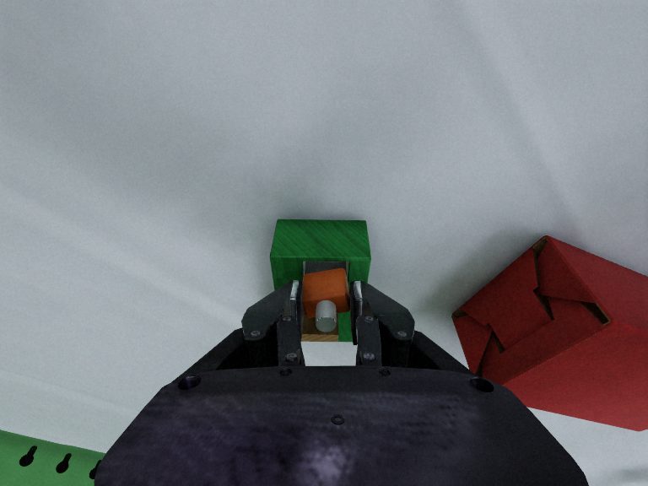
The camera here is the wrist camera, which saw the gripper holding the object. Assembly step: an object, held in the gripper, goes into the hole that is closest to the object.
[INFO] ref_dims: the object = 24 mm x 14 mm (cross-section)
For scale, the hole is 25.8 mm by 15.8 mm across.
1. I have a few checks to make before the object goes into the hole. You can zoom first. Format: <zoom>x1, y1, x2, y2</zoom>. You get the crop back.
<zoom>280, 230, 400, 350</zoom>
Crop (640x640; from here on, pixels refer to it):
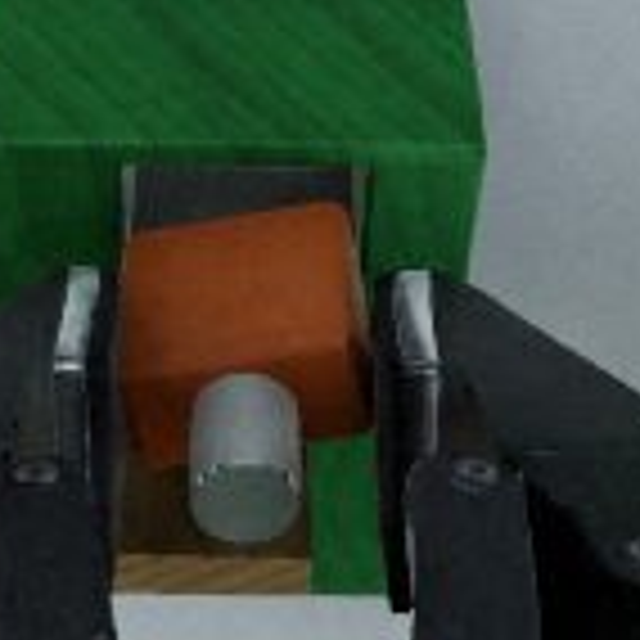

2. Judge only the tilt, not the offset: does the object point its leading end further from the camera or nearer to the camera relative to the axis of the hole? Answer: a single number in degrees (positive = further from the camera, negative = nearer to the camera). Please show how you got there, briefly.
If it were straight, the object would be seen about 48° from end-on
It's seen about 37° from end-on
Its rear end leans 48 - 37 = 11° nearer to the camera, so its leading end points further from the camera
=> 11

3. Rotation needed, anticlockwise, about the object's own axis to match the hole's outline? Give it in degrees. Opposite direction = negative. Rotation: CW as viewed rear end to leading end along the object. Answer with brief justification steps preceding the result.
Across its leading end, its midline runs from [138, 277] to [350, 241]
Matched to the hole, that would run from [135, 258] to [351, 260]
So it's rolled about 12° anticlockwise
=> -12

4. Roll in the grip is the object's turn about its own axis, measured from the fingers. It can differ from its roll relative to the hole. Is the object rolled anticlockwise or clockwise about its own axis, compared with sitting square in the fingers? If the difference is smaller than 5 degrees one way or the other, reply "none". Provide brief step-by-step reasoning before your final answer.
Across its leading end, its midline runs from [138, 277] to [350, 241]
Square in the fingers, that would run from [135, 258] to [351, 260]
So it's rolled about 12° anticlockwise
=> anticlockwise

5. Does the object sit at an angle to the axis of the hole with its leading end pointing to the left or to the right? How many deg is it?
1 degree left

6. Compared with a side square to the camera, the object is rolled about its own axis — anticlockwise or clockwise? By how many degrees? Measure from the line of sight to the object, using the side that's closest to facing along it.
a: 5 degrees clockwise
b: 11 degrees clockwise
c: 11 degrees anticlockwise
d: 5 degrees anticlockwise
c

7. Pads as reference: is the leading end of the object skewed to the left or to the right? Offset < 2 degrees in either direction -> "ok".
ok
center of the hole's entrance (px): [243, 223]
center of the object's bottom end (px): [243, 259]
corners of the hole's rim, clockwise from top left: [118, 167], [370, 171], [361, 276], [123, 272]
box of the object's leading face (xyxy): [124, 191, 360, 323]
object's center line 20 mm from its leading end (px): [244, 384]
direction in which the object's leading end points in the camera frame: [0.00, -0.50, 0.87]
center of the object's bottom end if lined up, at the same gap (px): [243, 254]
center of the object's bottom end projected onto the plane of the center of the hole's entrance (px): [244, 228]
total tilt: 12 degrees
